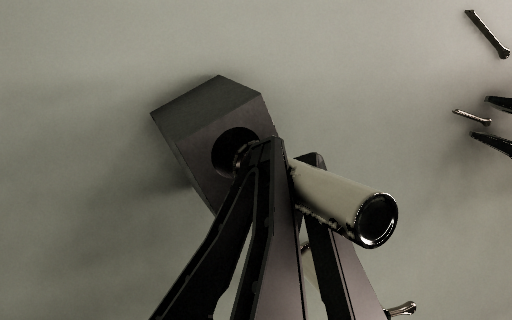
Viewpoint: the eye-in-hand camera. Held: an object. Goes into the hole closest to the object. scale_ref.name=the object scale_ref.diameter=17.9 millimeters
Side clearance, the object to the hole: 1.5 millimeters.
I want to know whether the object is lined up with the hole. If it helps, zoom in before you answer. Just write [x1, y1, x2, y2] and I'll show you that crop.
[180, 110, 370, 300]
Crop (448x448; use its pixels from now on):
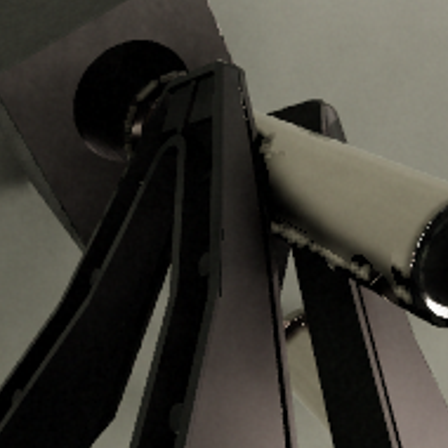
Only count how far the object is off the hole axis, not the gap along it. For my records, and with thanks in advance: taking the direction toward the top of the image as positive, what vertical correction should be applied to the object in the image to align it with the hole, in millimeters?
+2.0 mm
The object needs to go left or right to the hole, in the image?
Left
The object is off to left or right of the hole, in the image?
Right
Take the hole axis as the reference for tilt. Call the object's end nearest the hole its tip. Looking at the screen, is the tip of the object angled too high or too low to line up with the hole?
Too low
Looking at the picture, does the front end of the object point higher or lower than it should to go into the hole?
lower
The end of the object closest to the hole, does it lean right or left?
It leans left.
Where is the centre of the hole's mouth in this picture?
(134, 101)
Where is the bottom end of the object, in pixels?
(172, 127)
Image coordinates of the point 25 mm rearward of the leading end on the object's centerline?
(257, 166)
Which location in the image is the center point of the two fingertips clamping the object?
(249, 104)
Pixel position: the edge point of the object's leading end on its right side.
(221, 117)
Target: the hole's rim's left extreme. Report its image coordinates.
(73, 111)
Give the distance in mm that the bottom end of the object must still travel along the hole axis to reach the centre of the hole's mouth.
8.1 mm
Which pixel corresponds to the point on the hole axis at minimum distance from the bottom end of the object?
(154, 118)
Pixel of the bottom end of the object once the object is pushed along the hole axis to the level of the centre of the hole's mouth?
(152, 110)
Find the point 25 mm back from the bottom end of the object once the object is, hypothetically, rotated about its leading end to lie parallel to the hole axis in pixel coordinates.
(248, 189)
